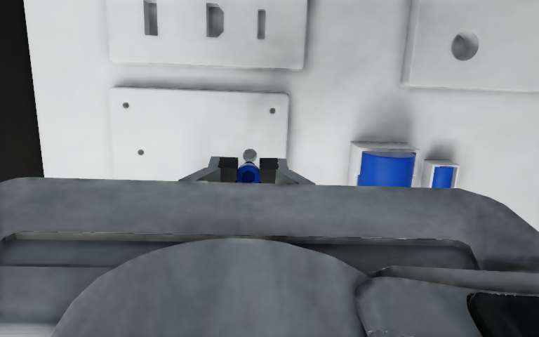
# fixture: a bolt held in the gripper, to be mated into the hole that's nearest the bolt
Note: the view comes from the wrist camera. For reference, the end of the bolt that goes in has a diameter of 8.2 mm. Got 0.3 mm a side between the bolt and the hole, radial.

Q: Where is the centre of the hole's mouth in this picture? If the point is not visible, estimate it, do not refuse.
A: (250,155)

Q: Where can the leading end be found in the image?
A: (249,168)

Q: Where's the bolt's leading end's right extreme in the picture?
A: (255,167)

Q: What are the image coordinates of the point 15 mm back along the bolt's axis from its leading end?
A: (248,172)

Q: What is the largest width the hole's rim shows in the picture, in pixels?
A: 14

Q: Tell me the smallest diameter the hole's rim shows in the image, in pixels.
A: 13

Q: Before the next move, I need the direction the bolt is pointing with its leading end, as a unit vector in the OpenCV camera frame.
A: [-0.04, -0.17, 0.98]

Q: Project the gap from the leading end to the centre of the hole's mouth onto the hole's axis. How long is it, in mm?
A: Unclear from nearly end-on: about 14 to 38 mm. A side view would settle it.

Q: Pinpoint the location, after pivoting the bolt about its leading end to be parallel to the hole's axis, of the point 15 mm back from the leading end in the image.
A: (248,174)

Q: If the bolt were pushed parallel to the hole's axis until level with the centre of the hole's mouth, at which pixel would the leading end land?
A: (249,161)

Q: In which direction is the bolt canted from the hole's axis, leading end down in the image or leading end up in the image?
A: Down

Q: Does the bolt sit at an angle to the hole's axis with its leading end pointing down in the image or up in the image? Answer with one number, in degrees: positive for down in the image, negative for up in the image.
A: +4.1

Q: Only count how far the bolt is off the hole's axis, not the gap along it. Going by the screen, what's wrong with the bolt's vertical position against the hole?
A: It's low
